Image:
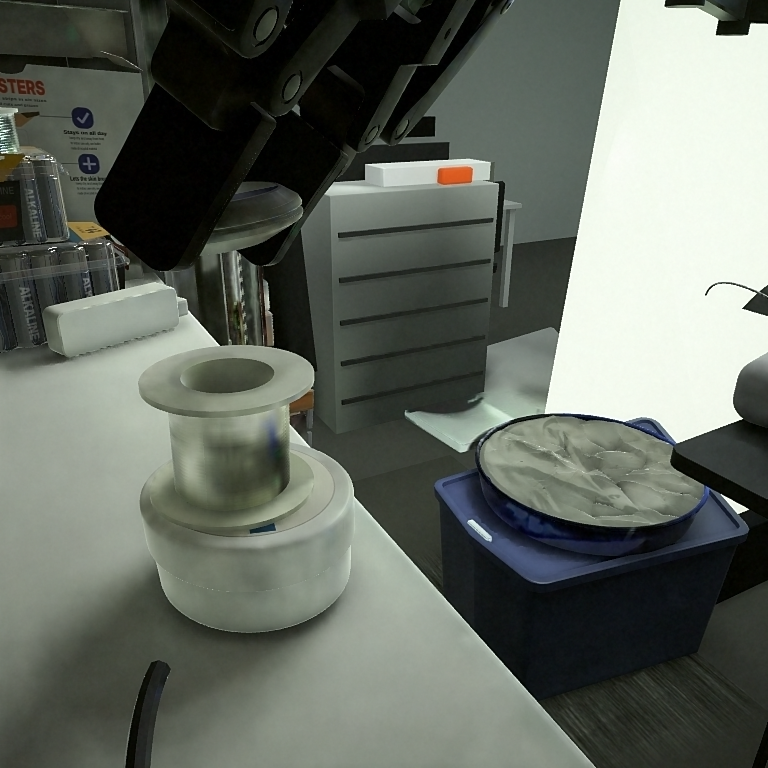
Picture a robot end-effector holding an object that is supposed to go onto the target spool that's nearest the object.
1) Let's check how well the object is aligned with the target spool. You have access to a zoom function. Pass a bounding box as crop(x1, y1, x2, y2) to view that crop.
crop(110, 150, 410, 450)
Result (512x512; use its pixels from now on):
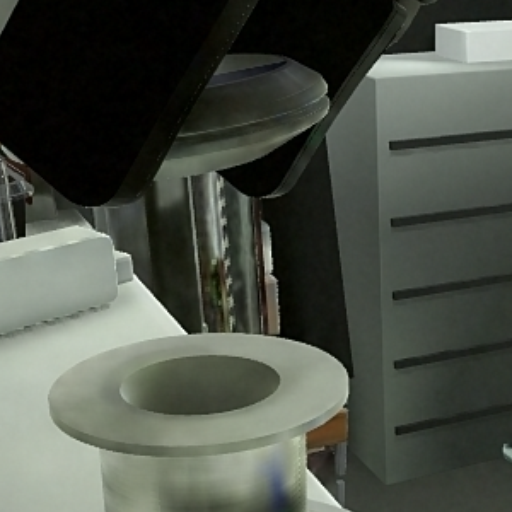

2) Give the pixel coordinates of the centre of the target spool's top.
[200, 382]

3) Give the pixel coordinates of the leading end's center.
[177, 157]

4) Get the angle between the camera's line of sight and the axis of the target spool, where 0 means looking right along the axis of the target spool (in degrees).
68°

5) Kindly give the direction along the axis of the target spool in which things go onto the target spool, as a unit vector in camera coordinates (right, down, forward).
[-0.01, 0.91, 0.40]

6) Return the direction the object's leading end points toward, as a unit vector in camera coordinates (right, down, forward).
[0.09, 0.91, 0.41]

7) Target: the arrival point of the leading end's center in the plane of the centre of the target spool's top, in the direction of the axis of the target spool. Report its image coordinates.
[198, 382]

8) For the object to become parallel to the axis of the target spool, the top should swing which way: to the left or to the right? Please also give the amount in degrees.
Right, 6°

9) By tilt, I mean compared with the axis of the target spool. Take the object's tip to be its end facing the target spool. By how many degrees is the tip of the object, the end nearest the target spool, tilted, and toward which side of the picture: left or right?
6° to the right

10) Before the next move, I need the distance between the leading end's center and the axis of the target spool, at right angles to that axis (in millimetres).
0.2 mm
